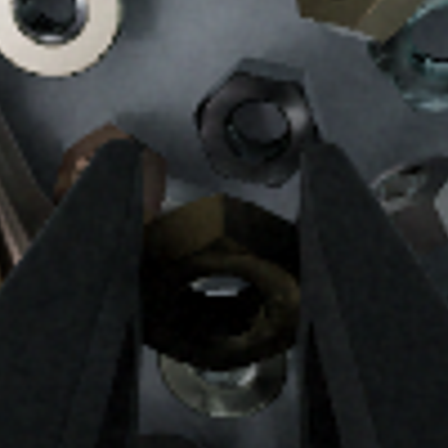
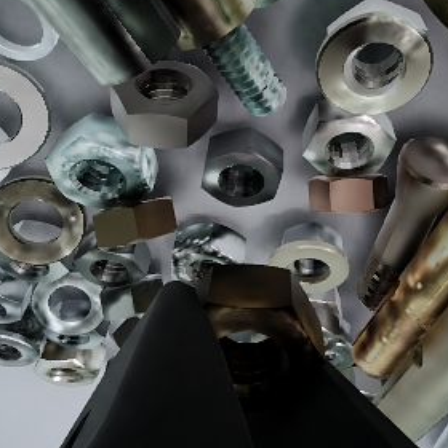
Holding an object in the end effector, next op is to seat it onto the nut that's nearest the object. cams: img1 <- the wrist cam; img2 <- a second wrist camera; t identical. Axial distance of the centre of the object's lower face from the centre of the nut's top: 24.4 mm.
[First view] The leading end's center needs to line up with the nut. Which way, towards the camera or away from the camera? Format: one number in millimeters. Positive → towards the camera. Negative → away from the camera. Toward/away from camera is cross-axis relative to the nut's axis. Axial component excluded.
3.7
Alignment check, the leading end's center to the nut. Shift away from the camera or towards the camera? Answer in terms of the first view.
towards
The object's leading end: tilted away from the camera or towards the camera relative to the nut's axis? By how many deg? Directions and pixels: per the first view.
towards, 13°
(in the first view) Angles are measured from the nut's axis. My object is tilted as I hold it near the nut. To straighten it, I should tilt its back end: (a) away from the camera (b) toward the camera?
b
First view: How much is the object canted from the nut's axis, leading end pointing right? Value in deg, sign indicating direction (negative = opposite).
-12
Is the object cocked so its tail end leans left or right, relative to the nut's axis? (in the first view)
right
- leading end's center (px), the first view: (219, 259)
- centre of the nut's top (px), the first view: (257, 131)
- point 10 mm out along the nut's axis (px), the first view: (247, 165)
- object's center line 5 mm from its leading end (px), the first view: (220, 296)
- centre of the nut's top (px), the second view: (241, 181)
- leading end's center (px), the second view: (248, 313)
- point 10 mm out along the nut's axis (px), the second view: (236, 230)
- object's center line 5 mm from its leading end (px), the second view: (246, 347)
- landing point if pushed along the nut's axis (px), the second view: (257, 170)
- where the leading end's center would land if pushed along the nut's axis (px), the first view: (249, 162)
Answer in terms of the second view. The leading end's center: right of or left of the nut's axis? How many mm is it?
right, 2.4 mm
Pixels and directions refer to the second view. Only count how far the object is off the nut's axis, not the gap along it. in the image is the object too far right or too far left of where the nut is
too far right
